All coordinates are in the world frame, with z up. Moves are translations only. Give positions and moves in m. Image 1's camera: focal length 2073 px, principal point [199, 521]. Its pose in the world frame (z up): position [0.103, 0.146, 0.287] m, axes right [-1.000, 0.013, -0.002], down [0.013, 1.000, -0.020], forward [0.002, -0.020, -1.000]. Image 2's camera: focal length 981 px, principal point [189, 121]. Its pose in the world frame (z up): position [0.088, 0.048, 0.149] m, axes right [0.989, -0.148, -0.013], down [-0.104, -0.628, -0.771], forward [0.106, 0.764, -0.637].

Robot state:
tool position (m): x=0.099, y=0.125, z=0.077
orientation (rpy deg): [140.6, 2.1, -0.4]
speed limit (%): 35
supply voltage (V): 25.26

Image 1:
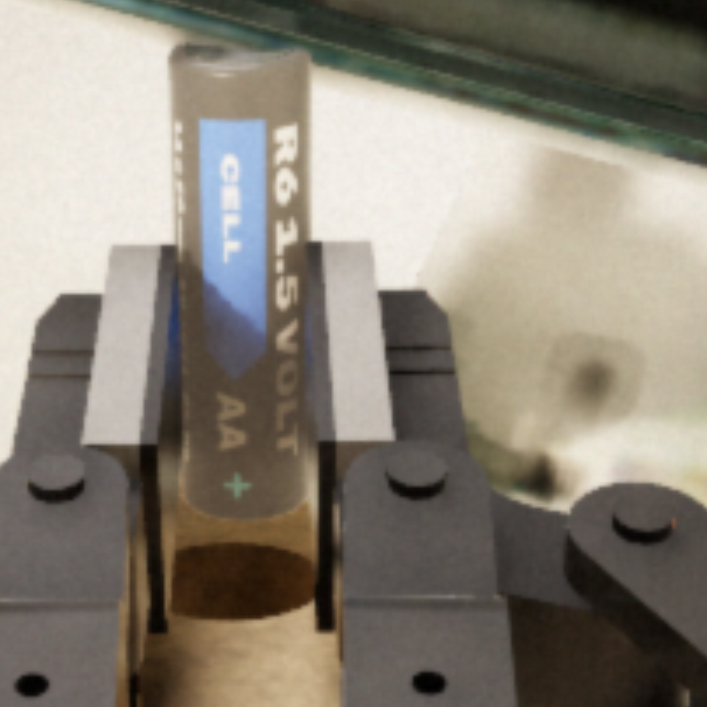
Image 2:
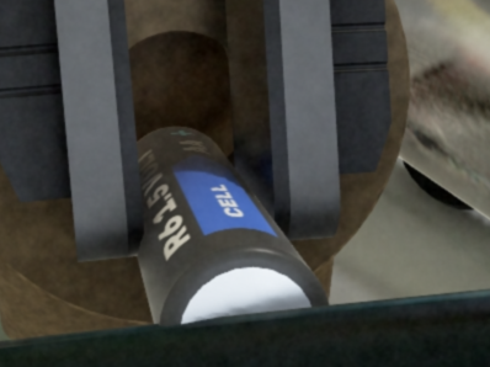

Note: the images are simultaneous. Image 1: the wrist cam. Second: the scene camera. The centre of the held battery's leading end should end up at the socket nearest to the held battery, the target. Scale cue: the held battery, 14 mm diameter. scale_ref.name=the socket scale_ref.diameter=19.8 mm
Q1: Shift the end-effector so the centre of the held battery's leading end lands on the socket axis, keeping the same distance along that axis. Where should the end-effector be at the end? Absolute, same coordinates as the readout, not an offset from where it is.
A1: x=0.101, y=0.128, z=0.084
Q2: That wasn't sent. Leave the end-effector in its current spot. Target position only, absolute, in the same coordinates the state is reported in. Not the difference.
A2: x=0.099, y=0.125, z=0.077
